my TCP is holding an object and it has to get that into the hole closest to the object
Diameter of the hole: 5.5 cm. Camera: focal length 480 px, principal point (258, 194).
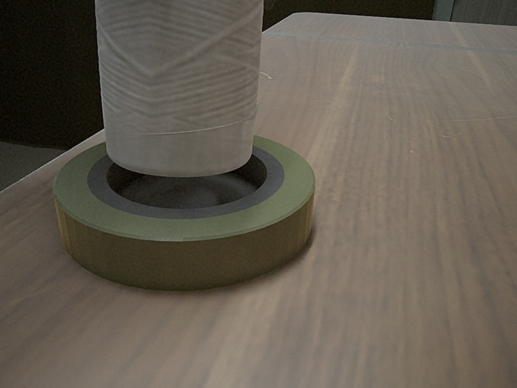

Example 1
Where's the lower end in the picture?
(181, 158)

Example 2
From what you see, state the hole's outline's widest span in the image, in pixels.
161 px

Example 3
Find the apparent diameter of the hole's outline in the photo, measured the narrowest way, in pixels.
67 px

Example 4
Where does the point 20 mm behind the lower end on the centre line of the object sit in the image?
(181, 100)

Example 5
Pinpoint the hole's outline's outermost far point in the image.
(186, 141)

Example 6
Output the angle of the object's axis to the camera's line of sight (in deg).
74°

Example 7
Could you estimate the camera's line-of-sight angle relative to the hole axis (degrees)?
65°

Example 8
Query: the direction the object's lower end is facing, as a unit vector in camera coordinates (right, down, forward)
[-0.06, 0.94, 0.34]

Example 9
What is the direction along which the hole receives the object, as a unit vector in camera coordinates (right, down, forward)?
[-0.03, 0.89, 0.46]

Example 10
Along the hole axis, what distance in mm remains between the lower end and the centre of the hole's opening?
4 mm

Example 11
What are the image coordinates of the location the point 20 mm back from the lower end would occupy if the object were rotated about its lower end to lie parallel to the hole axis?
(178, 102)

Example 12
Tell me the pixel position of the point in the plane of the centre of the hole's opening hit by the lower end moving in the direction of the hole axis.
(181, 168)

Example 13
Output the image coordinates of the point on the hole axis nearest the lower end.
(188, 159)

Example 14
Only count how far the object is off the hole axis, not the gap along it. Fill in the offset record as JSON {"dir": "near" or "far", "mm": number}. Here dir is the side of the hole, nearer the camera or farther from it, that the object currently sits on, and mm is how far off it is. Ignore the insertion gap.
{"dir": "far", "mm": 1}

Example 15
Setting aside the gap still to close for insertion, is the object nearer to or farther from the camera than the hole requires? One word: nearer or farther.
farther

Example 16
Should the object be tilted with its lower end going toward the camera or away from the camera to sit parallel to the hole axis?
Away

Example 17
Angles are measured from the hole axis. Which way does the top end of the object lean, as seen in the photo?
Right
